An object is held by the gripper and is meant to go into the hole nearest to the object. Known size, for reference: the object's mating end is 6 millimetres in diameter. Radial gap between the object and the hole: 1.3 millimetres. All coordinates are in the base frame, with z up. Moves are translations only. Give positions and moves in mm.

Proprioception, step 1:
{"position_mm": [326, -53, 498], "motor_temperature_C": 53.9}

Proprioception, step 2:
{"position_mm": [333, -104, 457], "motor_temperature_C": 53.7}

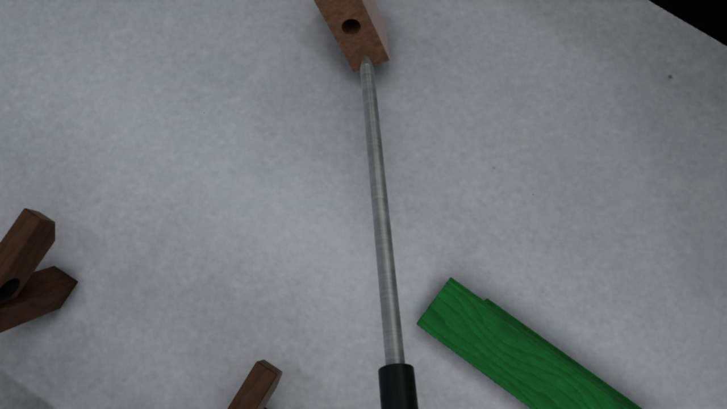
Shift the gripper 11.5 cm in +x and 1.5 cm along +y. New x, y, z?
[448, -89, 457]

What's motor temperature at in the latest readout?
53.7 C

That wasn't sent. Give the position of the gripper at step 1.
[326, -53, 498]
